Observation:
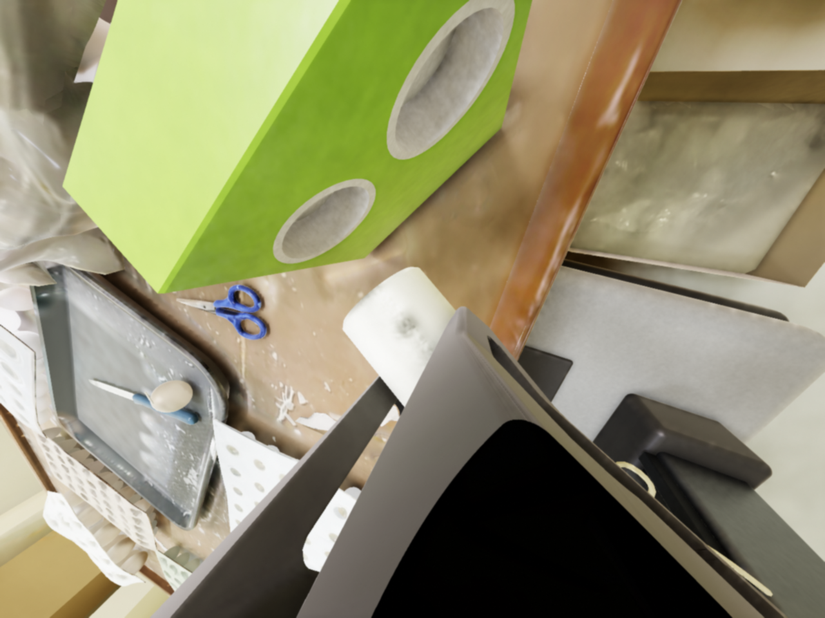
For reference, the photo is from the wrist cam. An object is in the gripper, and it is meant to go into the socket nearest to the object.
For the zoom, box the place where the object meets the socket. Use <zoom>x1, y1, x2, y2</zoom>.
<zoom>240, 120, 530, 410</zoom>
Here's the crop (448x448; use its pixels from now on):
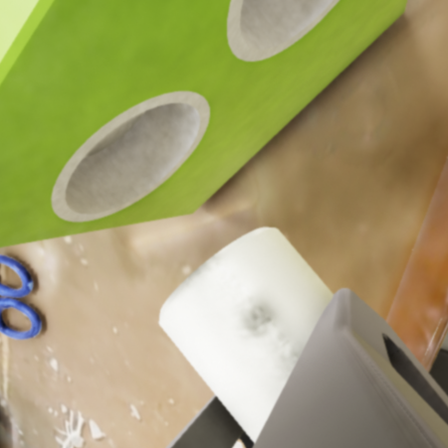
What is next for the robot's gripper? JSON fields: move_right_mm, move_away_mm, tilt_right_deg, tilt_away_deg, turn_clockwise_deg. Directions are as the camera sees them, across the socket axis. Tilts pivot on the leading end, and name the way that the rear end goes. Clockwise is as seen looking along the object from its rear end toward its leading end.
{"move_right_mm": 1.7, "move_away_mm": -0.4, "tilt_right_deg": 0, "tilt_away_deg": 8, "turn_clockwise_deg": 0}
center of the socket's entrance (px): (137, 163)
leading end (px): (217, 273)
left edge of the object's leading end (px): (158, 320)
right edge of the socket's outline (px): (199, 116)
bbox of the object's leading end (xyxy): [154, 222, 273, 320]
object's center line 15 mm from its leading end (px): (258, 323)
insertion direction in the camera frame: [-0.62, -0.78, -0.07]
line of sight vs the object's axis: 79°
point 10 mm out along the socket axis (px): (166, 199)
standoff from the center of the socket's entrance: 29.8 mm
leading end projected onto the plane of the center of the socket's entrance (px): (132, 168)
